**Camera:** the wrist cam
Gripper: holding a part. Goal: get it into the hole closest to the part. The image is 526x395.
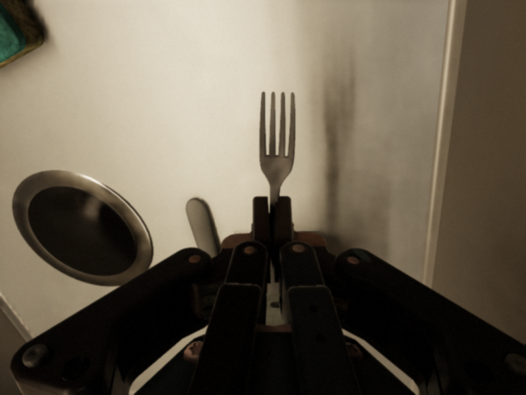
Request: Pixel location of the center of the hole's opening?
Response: (277, 304)
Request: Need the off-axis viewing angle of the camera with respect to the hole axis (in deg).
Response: 42.5
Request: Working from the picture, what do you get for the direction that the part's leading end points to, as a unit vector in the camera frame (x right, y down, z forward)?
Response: [0.00, 0.89, 0.46]
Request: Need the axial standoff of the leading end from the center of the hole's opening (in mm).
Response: 12.2
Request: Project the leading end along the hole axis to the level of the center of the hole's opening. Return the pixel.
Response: (276, 309)
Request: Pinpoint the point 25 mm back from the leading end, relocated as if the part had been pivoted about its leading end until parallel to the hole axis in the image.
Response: (265, 255)
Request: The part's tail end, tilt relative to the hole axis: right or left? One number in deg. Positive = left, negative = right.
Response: -9.5
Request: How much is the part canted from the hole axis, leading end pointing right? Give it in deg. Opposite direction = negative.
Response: -9.5
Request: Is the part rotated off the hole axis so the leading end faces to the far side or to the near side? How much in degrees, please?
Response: 2.4 deg to the near side
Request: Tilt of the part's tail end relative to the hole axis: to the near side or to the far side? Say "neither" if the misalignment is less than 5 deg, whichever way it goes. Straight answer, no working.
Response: neither
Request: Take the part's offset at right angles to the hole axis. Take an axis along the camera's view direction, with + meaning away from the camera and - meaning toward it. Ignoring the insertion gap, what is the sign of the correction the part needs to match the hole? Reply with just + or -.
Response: +
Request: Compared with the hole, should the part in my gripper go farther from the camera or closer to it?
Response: It should go farther from the camera.
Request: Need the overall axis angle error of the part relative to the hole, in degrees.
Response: 9.8
